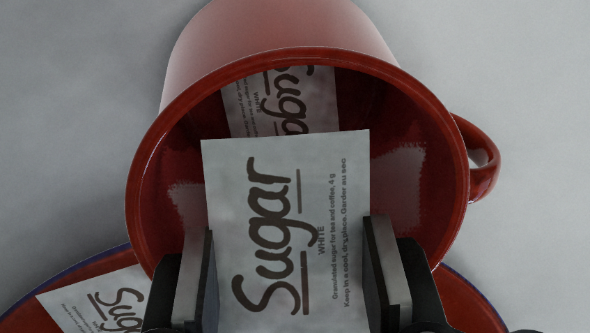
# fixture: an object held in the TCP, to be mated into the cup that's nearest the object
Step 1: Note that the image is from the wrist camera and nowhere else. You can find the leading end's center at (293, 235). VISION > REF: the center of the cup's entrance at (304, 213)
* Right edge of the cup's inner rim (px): (458, 182)
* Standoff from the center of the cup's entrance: 12.6 mm
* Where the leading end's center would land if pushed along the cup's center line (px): (288, 205)
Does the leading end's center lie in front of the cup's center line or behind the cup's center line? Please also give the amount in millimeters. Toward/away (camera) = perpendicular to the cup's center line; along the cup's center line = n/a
In front, 3.3 mm
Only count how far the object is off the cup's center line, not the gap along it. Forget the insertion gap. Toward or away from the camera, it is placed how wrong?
Too much toward the camera
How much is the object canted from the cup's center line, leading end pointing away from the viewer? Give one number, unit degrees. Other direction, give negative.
4
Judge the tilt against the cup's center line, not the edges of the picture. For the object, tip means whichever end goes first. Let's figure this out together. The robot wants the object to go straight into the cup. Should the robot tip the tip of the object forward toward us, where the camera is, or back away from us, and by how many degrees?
Forward toward us, 4 degrees.
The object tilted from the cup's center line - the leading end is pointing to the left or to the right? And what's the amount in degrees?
Left, 1 degree
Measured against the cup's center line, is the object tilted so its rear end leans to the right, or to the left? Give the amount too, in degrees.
Right, 1 degree
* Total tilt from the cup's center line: 4 degrees
